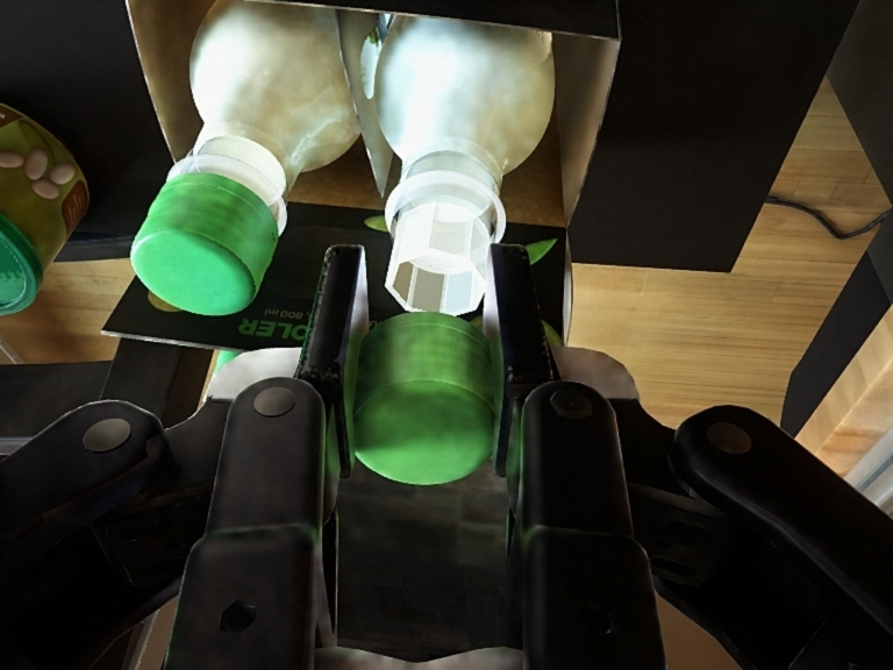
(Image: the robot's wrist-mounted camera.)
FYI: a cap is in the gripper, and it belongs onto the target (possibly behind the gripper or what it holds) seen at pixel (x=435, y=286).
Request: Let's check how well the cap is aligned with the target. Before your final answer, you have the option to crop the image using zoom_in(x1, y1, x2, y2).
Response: zoom_in(180, 170, 550, 540)
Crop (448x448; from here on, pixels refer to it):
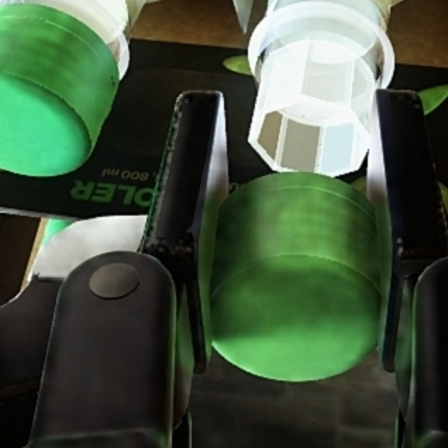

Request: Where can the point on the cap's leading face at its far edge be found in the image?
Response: [290, 298]

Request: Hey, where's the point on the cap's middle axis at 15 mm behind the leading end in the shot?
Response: [295, 313]

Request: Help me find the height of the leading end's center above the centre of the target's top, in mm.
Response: 19.9 mm

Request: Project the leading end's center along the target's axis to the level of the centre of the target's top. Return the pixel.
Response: [311, 142]

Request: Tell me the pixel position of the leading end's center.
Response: [297, 239]

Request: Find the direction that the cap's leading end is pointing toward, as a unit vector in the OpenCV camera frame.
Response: [-0.01, -0.63, 0.77]

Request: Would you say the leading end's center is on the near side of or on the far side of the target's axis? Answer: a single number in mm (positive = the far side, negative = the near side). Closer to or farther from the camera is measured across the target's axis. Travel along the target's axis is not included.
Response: 0.3

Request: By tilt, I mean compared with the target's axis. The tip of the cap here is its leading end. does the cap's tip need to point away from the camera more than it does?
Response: no

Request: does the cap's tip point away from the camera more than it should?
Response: yes

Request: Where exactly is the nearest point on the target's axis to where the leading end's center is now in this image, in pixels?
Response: [295, 237]

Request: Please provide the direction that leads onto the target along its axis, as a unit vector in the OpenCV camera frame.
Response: [0.10, -0.78, 0.62]

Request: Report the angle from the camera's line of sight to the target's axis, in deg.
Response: 47°

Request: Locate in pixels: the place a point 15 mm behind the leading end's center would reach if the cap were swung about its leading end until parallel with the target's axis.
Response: [285, 326]

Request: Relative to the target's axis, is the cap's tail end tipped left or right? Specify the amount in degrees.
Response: Right, 5°

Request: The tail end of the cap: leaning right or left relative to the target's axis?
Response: Right

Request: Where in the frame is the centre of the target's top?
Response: [309, 140]

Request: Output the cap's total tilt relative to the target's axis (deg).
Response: 13°
